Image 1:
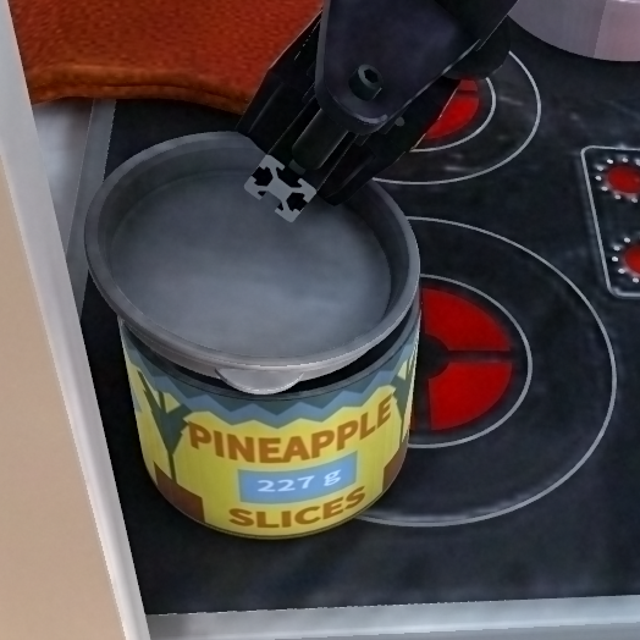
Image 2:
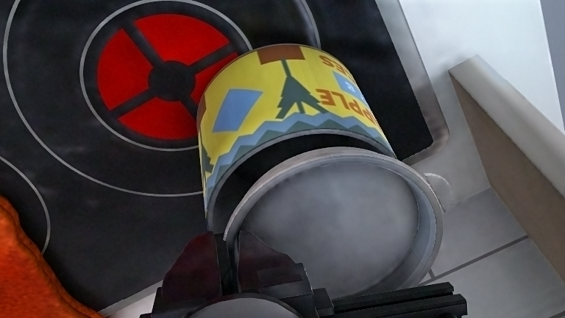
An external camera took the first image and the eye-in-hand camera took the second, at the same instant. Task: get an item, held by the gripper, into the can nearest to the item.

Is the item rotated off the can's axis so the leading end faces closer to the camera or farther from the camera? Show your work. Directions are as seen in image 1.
If it were straight, the item would be seen about 44° from end-on
It's seen about 43° from end-on
Its rear end leans 44 - 43 = 1° closer to the camera, so its leading end points farther from the camera
So: Farther
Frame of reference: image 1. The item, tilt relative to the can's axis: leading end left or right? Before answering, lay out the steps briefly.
Leading end at x=255, y=273
10 mm back along its center line: x=260, y=239
If it were straight, that would be at x=254, y=238
The difference has a component of 6.2 px right
At about 5.21 px/mm, that's 6.2 / 5.21 = 1.2 mm
Its rear end leans asin(1.2 / 10) = 7° that way, so its leading end points left
So: Left
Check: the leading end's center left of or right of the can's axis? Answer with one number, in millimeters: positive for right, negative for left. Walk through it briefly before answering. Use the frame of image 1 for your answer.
Leading end at x=255, y=273, can at x=273, y=286
Gap along the axis ≈ 7.2 mm
Pushed straight in, it lands at x=257, y=297
Its miss has a component of 17.0 px left
Scale that way ≈ 4.91 px/mm
Offset = 17.0 / 4.91 = 3.5 mm
So: -3.5
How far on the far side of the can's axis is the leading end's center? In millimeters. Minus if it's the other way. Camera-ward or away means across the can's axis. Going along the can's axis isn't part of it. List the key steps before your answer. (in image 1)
Image 1: leading end at x=255, y=273, can at x=273, y=286
Image 2: leading end at x=328, y=229, can at x=308, y=211
Let g be the gap along the axis, d the offset away from image 1's camera, and s the offset to the right in image 1
s ≈ -3.5 mm
In image 1 it looks 2.6 mm out along the axis: 0.69 g + 0.72 d + 0.01 s = 2.6
In image 2 it looks 4.0 mm across the axis (right is positive): -0.96 d - 0.29 s = 4.0
Solving: g = 7.1 mm, d = -3.1 mm
So: -3.1
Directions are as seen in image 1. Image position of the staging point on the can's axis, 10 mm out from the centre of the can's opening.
x=272, y=252
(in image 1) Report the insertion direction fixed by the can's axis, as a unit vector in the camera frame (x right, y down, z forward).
[-0.20, 0.63, 0.75]
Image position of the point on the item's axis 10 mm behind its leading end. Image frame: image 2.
x=335, y=251
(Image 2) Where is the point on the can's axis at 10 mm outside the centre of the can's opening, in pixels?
x=315, y=234
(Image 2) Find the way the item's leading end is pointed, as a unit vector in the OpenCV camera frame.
[-0.14, -0.52, 0.84]
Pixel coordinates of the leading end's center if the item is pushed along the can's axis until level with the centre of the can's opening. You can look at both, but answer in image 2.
x=322, y=212
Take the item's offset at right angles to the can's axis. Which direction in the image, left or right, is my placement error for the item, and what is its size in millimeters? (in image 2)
Right, 4.0 mm
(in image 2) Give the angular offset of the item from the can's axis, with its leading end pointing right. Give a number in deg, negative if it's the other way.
0
